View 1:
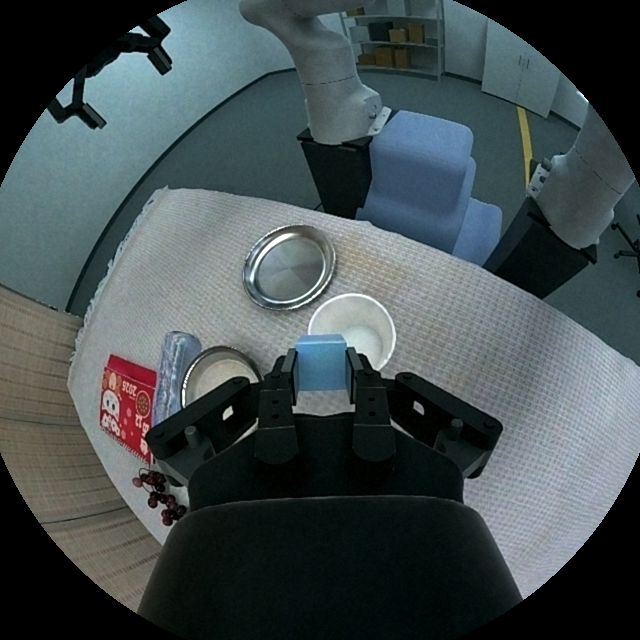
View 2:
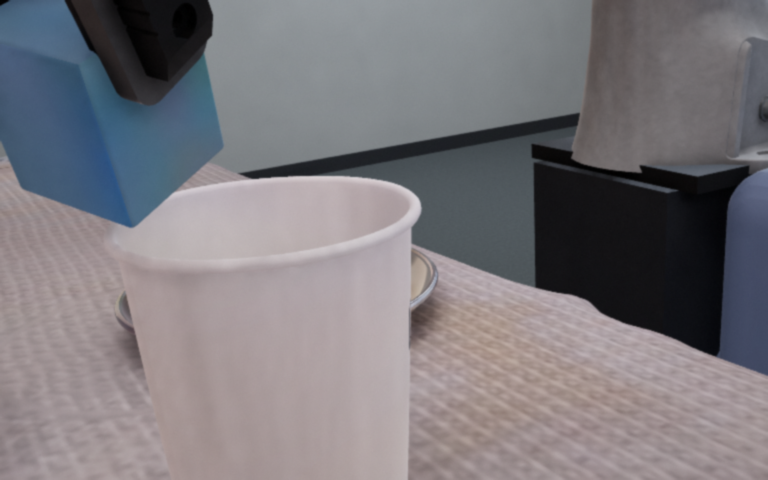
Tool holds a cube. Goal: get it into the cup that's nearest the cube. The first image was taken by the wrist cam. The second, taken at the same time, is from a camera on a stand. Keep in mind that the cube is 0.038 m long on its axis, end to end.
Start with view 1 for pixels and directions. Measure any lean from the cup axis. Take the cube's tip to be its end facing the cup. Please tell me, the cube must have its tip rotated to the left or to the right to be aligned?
To the right.
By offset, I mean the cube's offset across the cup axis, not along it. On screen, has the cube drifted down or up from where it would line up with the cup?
Down
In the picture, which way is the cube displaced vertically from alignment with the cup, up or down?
Down
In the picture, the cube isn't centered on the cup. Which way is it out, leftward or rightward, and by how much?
Leftward, 21.8 mm
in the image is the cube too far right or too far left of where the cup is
too far left
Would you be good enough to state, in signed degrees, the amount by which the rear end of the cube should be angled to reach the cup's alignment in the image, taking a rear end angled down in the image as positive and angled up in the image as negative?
-21°
